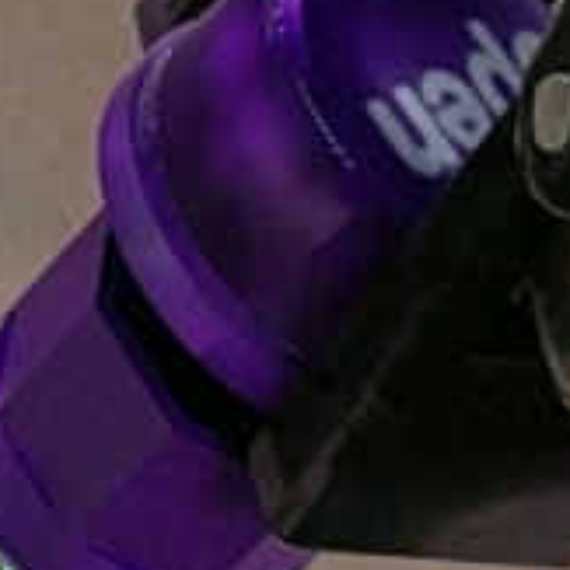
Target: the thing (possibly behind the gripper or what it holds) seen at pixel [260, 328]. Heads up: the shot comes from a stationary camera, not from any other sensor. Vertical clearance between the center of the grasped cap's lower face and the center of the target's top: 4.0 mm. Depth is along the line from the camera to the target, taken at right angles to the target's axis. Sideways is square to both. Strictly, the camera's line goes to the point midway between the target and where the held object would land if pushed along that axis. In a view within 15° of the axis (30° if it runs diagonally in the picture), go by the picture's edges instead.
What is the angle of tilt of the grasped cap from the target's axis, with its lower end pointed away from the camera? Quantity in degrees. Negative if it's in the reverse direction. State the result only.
-4
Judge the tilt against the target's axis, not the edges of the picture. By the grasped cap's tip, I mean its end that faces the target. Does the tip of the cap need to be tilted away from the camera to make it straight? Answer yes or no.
yes
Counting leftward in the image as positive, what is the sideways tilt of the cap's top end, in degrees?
-4°
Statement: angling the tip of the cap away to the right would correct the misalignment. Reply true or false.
true
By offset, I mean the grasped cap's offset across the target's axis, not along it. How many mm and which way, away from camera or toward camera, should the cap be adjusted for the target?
2.8 mm toward the camera.
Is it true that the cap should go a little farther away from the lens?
No
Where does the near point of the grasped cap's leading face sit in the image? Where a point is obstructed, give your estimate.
(192,354)
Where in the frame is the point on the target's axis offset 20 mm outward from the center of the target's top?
(433,145)
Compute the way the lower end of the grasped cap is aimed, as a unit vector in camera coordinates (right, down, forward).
[-0.60, 0.54, 0.60]
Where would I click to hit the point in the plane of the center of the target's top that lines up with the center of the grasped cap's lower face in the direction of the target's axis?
(257,284)
